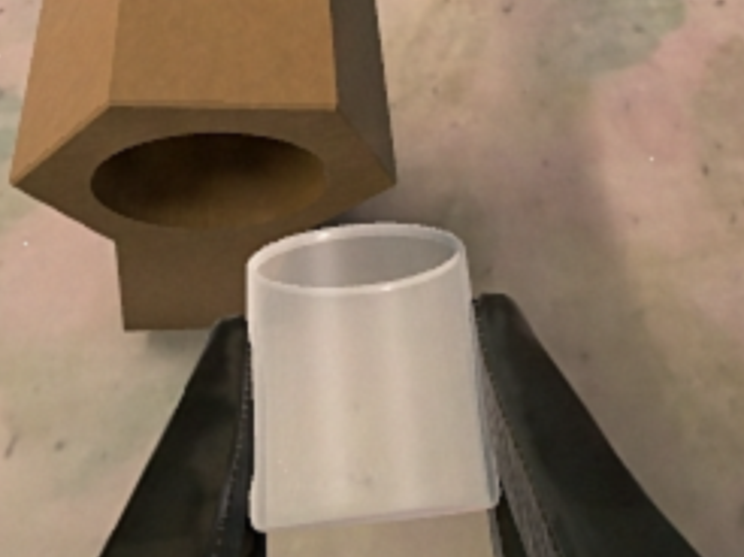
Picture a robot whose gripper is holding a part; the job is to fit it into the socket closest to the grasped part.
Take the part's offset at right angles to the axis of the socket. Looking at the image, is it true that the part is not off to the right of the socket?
No

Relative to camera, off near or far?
Near

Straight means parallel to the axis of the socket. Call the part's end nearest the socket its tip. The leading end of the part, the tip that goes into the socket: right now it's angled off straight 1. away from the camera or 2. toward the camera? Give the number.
2

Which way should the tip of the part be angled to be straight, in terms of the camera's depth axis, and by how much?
Away from the camera, 2°

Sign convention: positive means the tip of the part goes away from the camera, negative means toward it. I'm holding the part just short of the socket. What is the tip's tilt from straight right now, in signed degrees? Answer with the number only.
-2
